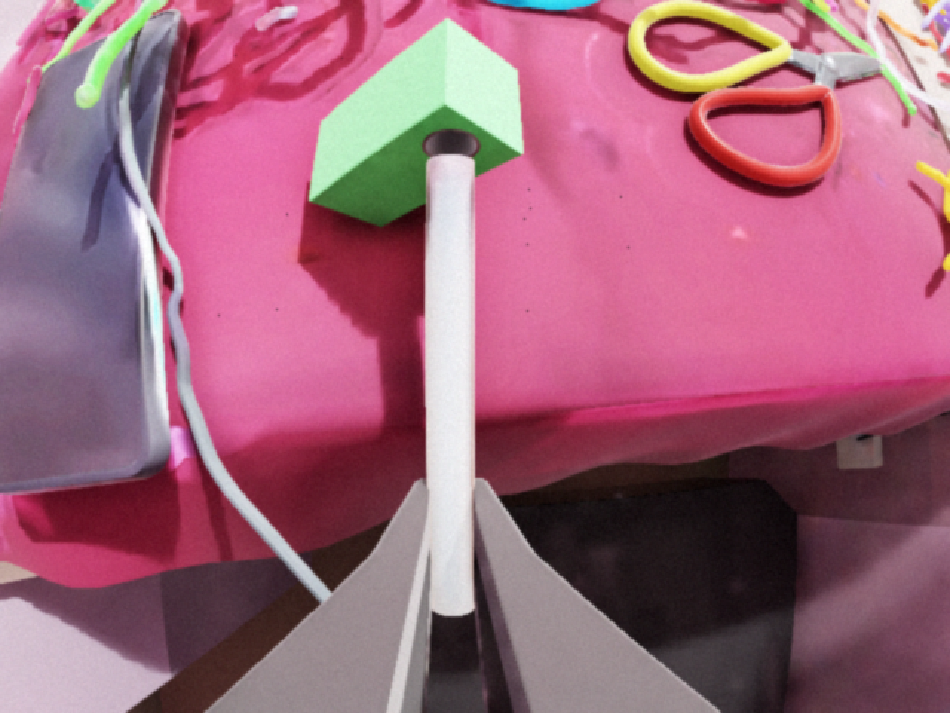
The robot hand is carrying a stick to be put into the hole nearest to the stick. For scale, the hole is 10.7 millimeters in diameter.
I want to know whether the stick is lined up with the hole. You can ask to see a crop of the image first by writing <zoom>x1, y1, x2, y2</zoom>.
<zoom>300, 70, 590, 360</zoom>
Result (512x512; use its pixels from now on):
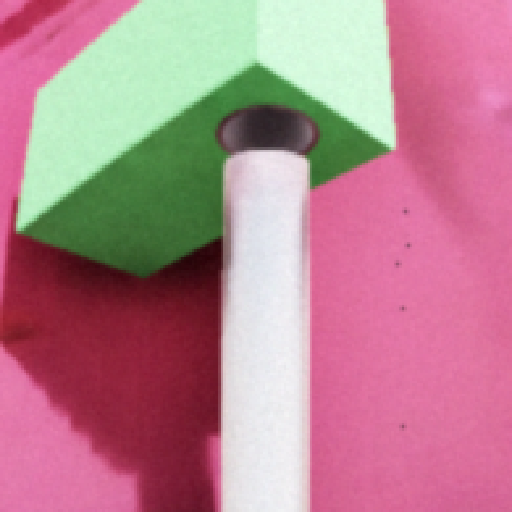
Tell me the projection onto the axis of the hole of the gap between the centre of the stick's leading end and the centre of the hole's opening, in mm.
3.1
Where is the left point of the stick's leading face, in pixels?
(224, 164)
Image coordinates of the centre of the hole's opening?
(267, 135)
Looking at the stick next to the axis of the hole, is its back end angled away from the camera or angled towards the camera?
Away
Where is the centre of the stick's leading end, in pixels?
(266, 164)
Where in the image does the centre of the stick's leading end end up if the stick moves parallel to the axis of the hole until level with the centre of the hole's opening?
(266, 143)
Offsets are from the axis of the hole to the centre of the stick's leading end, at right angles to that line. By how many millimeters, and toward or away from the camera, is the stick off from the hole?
1.7 mm away from the camera.
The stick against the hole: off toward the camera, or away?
away
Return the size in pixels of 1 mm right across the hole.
8.4
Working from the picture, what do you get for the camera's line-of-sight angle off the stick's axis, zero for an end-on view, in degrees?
70.0
